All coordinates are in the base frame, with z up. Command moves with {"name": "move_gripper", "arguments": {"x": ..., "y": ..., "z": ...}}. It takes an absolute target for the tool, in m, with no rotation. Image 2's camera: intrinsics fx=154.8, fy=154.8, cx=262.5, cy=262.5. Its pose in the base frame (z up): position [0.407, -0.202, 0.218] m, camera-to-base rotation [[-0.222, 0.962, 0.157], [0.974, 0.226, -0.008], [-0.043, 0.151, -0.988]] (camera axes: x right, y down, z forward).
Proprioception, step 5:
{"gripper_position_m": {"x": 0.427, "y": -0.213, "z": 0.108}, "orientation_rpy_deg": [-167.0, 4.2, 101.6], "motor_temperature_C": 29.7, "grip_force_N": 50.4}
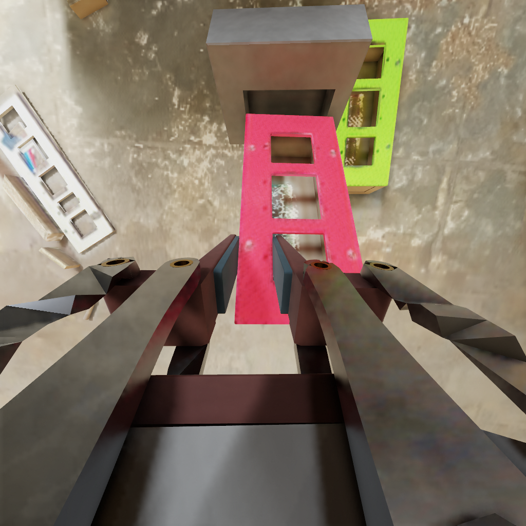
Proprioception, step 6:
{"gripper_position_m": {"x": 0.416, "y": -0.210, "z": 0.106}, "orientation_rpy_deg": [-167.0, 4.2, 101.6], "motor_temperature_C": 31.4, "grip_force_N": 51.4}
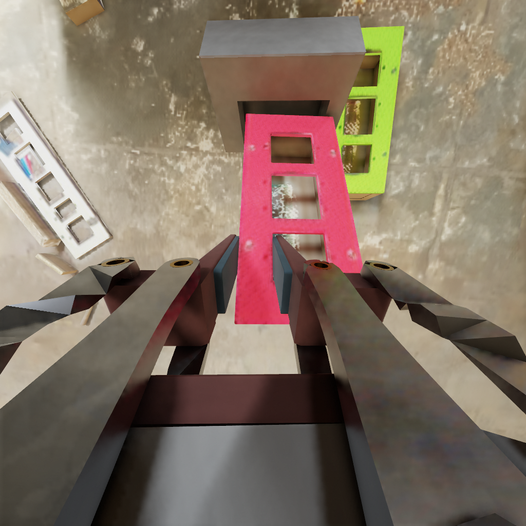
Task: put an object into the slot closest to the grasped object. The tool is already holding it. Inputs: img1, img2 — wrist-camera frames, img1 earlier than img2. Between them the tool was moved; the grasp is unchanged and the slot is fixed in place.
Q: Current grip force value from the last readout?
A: 51.4 N
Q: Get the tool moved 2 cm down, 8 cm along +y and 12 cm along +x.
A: {"name": "move_gripper", "arguments": {"x": 0.536, "y": -0.130, "z": 0.086}}
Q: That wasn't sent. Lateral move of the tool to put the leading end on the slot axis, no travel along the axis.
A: {"name": "move_gripper", "arguments": {"x": 0.415, "y": -0.216, "z": 0.112}}
